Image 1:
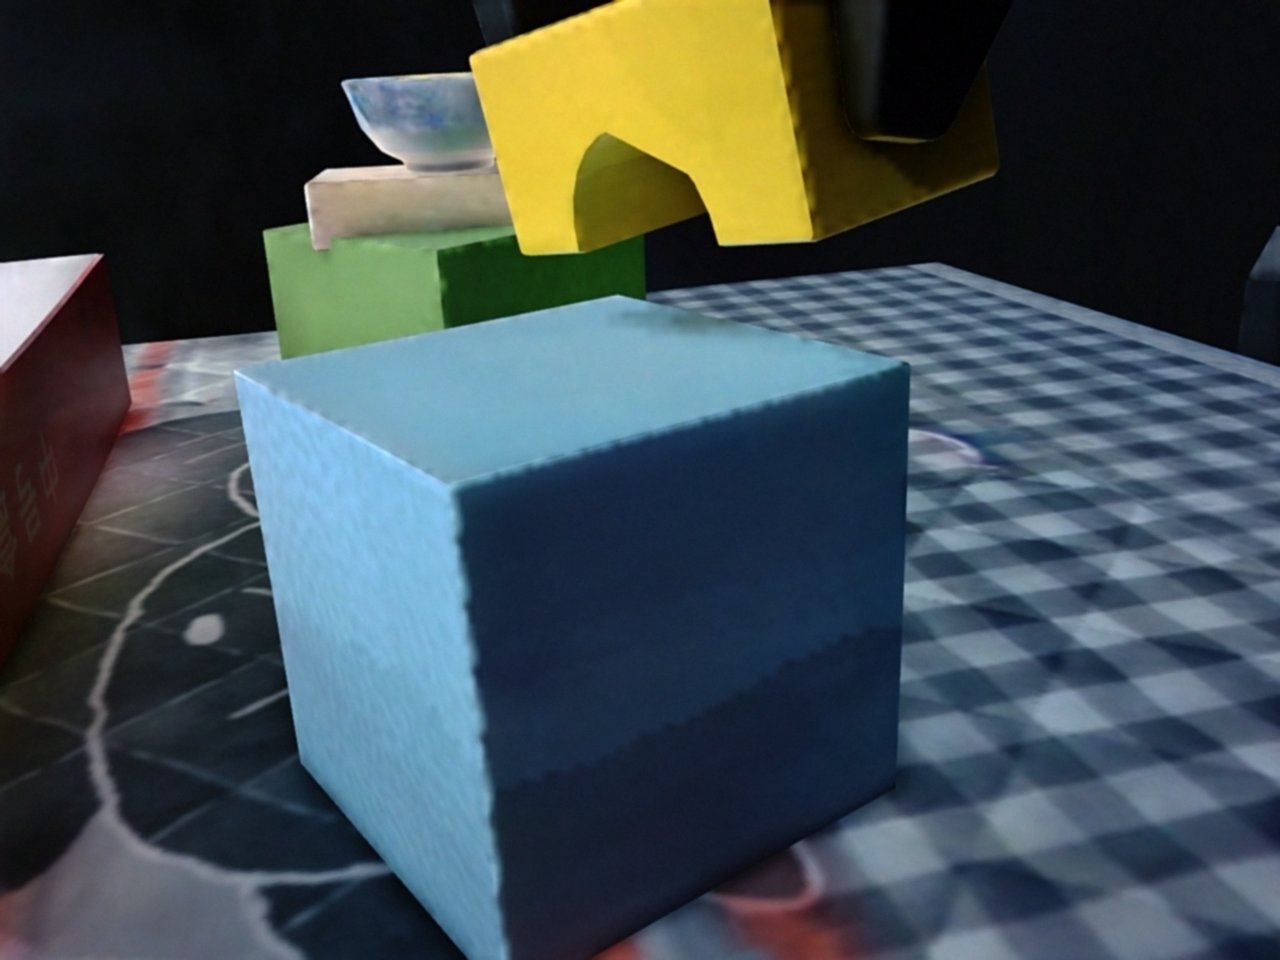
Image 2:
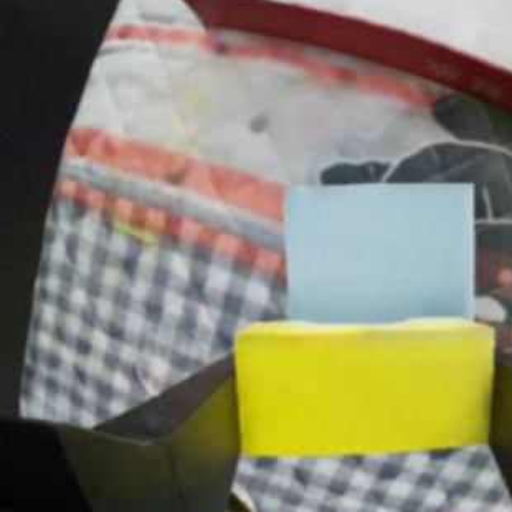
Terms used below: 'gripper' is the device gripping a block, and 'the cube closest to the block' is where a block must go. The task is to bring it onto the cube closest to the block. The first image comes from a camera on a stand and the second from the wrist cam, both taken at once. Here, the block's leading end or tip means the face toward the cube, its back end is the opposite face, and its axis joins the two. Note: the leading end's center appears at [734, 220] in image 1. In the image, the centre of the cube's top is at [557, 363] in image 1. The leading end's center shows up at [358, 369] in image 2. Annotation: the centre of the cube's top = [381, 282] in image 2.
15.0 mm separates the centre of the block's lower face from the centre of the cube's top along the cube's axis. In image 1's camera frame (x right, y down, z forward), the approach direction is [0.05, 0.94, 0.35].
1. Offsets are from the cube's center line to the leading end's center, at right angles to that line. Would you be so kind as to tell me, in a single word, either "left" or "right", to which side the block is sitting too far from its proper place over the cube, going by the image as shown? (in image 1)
right
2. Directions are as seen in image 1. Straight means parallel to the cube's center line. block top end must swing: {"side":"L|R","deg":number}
{"side":"R","deg":11}
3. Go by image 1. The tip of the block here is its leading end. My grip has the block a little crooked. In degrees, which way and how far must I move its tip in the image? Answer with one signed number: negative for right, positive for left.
11°
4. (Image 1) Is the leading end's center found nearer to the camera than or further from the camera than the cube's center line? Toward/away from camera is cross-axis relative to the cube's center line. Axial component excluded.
further
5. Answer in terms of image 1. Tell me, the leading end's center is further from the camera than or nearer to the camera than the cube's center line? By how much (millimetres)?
further, 8 mm
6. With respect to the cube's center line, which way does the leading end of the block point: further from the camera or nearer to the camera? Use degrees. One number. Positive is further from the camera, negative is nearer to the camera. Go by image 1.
-2
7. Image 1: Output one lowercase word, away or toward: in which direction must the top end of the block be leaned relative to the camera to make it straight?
toward
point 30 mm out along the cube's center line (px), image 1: [538, 105]
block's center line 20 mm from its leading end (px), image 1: [698, 52]
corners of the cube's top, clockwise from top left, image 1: [228, 366], [618, 292], [914, 360], [448, 488]
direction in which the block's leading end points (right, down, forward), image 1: [0.23, 0.92, 0.31]
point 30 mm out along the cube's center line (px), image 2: [382, 300]
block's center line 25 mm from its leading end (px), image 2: [368, 393]
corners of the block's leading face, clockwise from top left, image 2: [252, 321], [458, 316], [456, 412], [258, 419]
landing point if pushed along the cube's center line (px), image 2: [360, 353]
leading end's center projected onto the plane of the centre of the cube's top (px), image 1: [736, 339]
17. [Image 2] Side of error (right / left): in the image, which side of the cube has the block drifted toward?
Left
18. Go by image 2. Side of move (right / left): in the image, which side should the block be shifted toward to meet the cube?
Right
